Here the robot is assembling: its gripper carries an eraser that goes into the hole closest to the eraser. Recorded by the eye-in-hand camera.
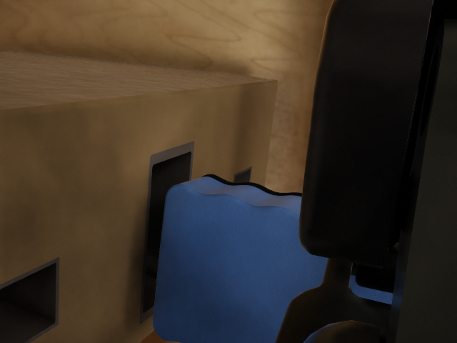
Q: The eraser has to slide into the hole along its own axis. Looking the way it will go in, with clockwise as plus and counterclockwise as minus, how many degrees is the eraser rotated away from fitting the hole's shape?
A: +5°
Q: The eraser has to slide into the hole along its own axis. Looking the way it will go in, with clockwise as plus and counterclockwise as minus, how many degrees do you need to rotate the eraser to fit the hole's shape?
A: -5°
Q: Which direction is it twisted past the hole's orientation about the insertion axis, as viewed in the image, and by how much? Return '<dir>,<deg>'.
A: clockwise,5
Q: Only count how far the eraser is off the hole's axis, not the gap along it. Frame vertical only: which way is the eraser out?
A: Toward the bottom
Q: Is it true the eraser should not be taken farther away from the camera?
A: No
